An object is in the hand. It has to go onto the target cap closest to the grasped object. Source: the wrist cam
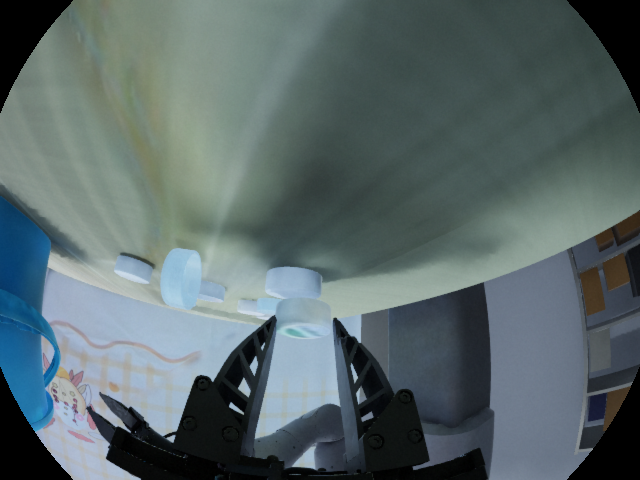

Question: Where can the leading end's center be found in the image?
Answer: [303, 308]

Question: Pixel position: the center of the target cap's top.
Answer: [292, 295]

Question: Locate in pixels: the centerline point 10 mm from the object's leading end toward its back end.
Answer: [302, 324]

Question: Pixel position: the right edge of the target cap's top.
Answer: [320, 297]

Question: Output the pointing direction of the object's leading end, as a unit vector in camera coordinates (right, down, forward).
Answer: [0.02, -0.78, 0.63]

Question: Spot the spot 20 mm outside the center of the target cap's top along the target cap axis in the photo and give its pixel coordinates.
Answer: [290, 328]

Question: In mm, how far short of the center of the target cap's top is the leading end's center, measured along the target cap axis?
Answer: 8 mm

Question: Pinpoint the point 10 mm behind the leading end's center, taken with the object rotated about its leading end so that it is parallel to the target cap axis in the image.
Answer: [302, 325]

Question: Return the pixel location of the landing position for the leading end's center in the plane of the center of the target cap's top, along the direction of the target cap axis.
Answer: [304, 296]

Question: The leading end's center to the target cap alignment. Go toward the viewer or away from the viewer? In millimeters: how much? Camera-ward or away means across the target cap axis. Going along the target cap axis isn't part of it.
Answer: Hard to tell from this view: probably between 3 mm toward and 10 mm away. A closer look or another angle would help.

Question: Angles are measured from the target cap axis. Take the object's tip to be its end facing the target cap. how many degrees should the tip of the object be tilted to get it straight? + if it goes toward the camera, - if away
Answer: +14°

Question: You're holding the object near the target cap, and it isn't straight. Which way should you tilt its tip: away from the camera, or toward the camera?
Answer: toward

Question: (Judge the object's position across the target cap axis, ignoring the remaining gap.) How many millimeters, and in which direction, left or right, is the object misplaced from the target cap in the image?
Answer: 7 mm, right

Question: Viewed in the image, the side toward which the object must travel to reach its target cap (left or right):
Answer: Left

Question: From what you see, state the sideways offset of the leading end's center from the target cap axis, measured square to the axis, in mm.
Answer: 7
